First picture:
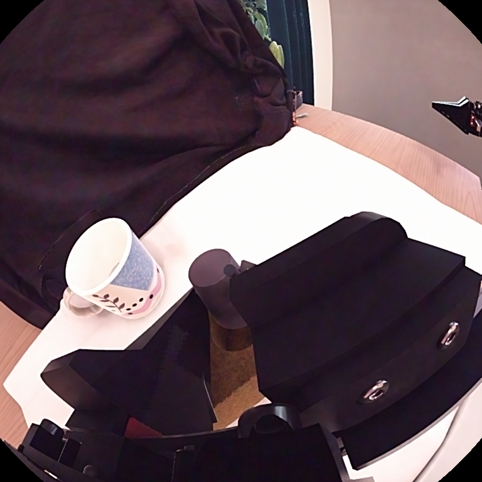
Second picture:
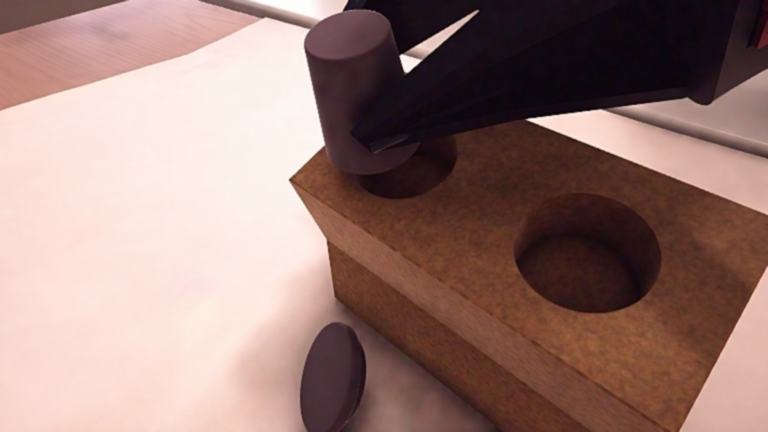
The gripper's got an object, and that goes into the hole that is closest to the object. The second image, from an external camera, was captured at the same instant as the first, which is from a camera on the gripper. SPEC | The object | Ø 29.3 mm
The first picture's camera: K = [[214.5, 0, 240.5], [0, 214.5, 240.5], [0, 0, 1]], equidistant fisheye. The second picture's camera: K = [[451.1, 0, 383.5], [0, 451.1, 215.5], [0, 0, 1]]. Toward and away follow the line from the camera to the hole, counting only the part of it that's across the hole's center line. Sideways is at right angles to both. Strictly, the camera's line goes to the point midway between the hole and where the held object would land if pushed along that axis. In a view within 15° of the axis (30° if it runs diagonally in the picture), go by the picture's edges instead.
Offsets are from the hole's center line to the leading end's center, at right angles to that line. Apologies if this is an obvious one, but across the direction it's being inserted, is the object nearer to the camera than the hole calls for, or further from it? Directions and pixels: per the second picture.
further
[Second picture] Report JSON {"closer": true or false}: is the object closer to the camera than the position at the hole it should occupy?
{"closer": false}
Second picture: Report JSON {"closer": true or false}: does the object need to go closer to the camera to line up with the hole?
{"closer": true}
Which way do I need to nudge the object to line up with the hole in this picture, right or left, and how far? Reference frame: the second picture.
Right, 7.4 mm
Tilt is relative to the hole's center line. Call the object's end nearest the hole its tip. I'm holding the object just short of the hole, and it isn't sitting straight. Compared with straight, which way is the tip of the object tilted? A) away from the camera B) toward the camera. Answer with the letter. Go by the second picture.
B
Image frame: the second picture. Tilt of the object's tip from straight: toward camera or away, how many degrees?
Toward, 2°
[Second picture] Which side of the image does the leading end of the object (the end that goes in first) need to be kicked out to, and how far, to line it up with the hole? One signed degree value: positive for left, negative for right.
-4°
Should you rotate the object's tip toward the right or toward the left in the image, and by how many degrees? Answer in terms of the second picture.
Toward the right, 4°
